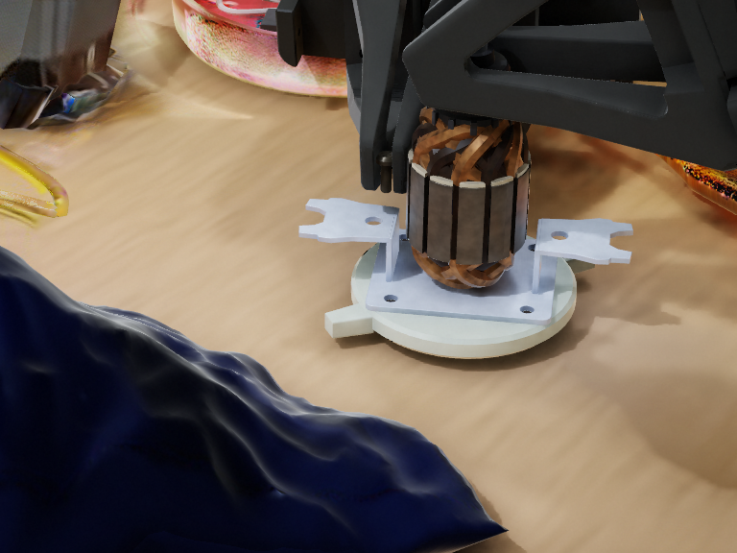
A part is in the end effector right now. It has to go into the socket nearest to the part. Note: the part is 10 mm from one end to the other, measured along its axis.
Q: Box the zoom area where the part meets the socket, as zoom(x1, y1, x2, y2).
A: zoom(330, 120, 450, 240)
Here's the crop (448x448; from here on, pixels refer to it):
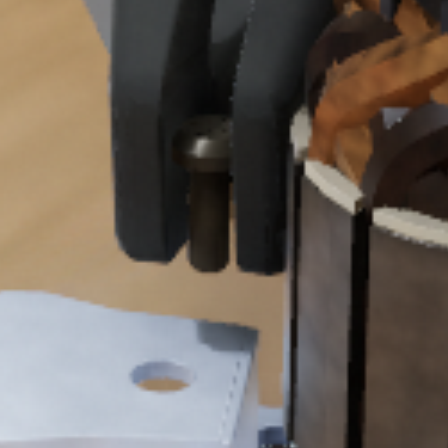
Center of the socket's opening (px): [162, 375]
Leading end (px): [208, 266]
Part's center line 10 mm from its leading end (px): [211, 126]
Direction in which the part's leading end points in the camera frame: [-0.01, 0.89, 0.46]
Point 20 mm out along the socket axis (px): [167, 107]
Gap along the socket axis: 7.7 mm
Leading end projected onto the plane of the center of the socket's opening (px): [206, 368]

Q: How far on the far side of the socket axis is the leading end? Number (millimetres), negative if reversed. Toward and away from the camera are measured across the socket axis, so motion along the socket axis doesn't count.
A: 1.1

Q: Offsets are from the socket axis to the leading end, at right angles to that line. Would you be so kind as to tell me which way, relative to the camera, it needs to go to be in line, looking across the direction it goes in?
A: Toward the camera

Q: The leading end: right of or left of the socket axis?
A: Right

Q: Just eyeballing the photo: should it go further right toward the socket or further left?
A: It should go further left.
